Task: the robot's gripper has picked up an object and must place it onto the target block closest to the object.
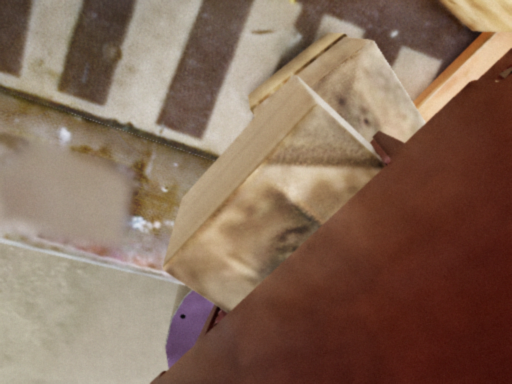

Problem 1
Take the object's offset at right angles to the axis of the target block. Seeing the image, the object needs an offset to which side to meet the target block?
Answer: The right
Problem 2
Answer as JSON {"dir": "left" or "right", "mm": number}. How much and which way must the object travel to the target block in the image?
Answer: {"dir": "right", "mm": 38}
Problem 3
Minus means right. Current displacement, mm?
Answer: 38 mm
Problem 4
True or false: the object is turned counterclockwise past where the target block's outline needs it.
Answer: True
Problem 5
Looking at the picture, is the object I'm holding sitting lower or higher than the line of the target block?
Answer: lower
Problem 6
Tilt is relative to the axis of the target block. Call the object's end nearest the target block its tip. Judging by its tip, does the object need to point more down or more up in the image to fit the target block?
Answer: down
